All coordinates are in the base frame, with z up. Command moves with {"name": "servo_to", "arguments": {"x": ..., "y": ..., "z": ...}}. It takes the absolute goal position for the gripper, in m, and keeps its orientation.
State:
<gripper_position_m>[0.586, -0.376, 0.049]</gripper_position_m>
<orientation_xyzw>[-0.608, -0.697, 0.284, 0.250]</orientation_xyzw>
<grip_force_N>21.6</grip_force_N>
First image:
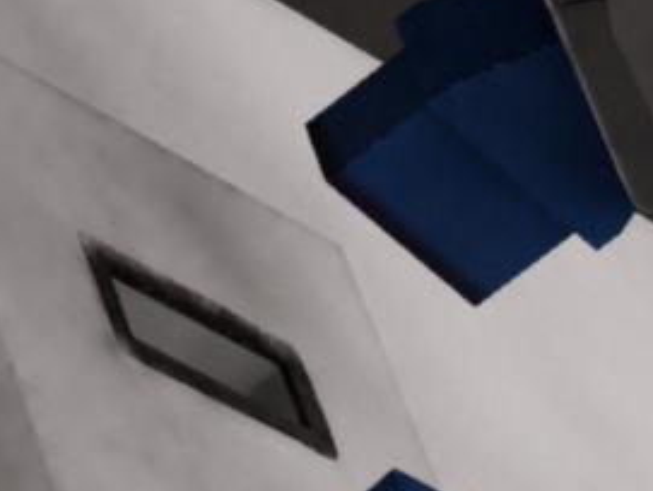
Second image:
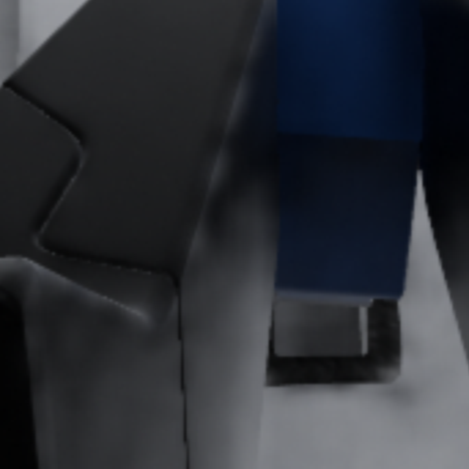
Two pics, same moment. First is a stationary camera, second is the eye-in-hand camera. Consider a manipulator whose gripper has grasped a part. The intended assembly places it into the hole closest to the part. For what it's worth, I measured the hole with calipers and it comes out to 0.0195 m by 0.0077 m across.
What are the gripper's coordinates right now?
[0.586, -0.376, 0.049]
